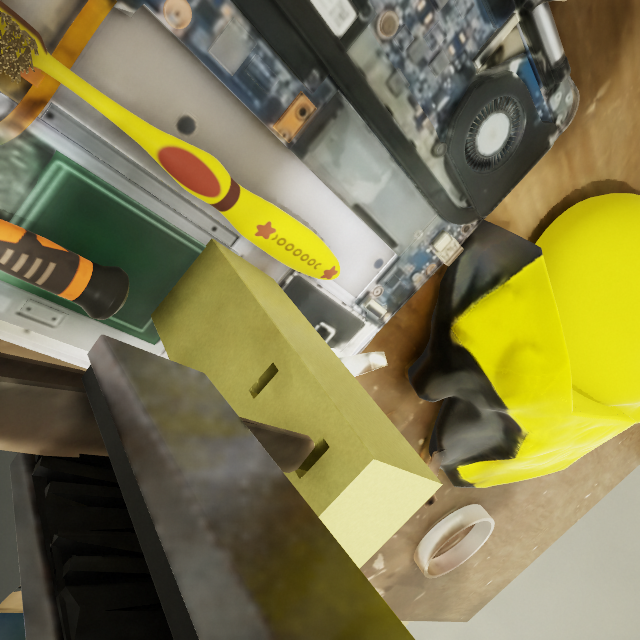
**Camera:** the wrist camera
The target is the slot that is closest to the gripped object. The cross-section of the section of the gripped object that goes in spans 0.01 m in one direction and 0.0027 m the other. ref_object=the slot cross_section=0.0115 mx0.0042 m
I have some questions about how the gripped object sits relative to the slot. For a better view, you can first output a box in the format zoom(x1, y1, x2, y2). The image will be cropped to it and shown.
zoom(240, 410, 340, 510)
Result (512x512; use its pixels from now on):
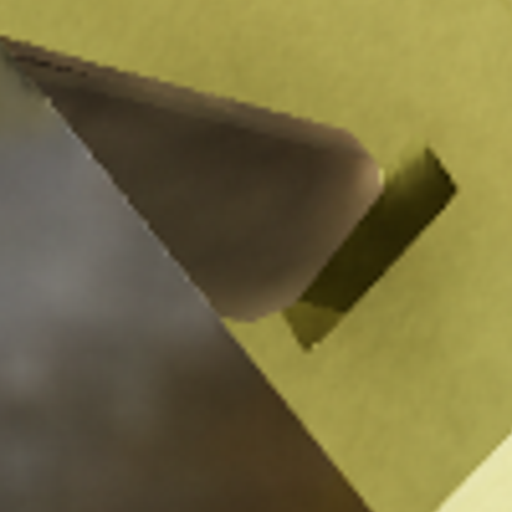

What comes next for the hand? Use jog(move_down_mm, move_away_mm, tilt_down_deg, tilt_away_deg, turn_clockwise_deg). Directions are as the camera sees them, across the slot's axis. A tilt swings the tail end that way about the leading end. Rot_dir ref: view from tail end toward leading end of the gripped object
jog(0.0, 0.6, -4, 7, 5)

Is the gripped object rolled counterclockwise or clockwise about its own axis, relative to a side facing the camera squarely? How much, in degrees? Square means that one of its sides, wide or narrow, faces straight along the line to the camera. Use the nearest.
clockwise, 34 deg
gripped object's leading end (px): [326, 232]
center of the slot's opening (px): [363, 243]
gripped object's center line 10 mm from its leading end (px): [205, 210]
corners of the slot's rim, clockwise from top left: [419, 129], [460, 191], [306, 357], [269, 292]
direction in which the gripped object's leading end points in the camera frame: [0.52, 0.31, 0.80]
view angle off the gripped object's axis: 33 deg
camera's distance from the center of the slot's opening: 13.1 cm

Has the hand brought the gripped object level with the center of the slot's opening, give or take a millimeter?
no
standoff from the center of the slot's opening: 3.7 mm
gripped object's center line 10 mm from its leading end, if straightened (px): [190, 189]
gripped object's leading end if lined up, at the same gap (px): [317, 228]
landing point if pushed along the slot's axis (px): [372, 246]
